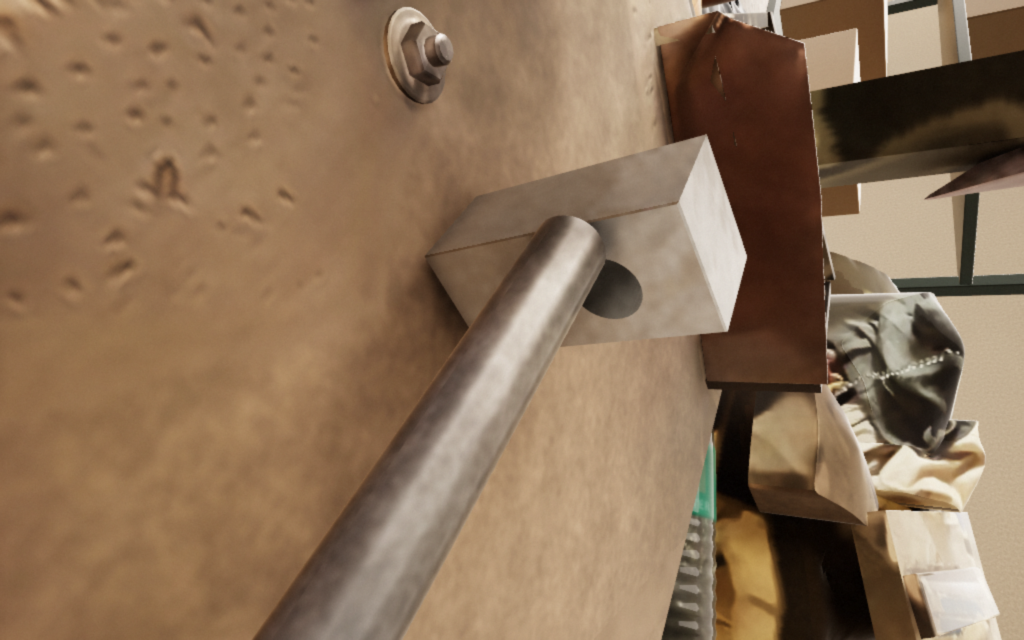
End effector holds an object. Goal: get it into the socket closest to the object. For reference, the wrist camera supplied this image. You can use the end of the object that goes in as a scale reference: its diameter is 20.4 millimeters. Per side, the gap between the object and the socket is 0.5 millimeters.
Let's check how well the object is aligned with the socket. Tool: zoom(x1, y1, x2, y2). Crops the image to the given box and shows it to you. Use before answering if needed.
zoom(440, 120, 790, 470)
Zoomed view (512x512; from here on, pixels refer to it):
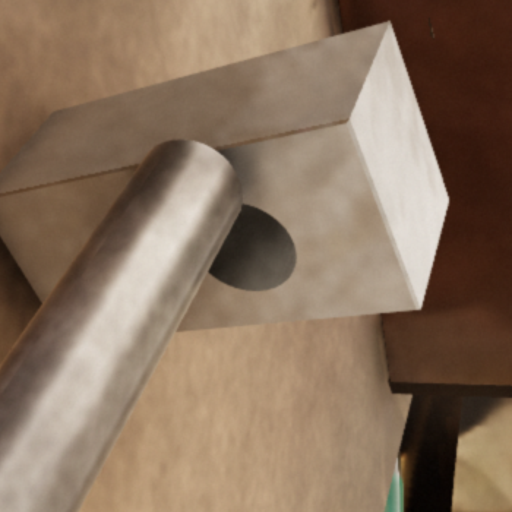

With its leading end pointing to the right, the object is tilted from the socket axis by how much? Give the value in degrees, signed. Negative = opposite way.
1
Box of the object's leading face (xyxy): [142, 137, 244, 230]

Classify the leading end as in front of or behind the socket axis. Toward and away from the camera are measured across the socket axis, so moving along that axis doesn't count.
In front
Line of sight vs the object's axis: 40°
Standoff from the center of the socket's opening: 1 mm
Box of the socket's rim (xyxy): [190, 202, 296, 291]
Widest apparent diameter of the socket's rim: 111 px
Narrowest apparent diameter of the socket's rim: 82 px
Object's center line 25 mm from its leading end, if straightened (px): (143, 270)
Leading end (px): (192, 185)
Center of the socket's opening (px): (242, 248)
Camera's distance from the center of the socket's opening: 18.6 cm
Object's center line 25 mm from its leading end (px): (140, 268)
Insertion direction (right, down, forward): [0.39, -0.65, 0.66]
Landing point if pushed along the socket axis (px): (193, 182)
